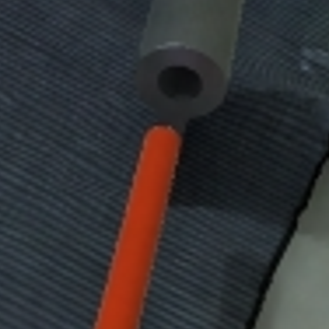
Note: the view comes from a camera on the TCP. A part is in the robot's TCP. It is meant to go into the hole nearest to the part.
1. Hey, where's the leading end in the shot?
(163, 139)

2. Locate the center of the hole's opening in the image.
(179, 83)

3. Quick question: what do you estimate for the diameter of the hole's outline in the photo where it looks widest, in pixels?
46

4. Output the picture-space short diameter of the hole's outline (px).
35

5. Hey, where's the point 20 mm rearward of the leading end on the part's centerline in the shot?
(148, 201)

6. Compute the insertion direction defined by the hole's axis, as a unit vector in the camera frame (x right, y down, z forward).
[0.17, -0.76, 0.63]

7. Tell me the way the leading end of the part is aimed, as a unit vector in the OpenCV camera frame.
[0.18, -0.74, 0.65]

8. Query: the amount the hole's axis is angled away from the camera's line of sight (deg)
41

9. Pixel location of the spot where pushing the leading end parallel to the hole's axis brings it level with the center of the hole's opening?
(172, 98)

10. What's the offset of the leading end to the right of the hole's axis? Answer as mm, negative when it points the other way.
-0.8

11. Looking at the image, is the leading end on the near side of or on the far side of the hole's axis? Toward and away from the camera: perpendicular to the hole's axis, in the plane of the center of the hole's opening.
Far side
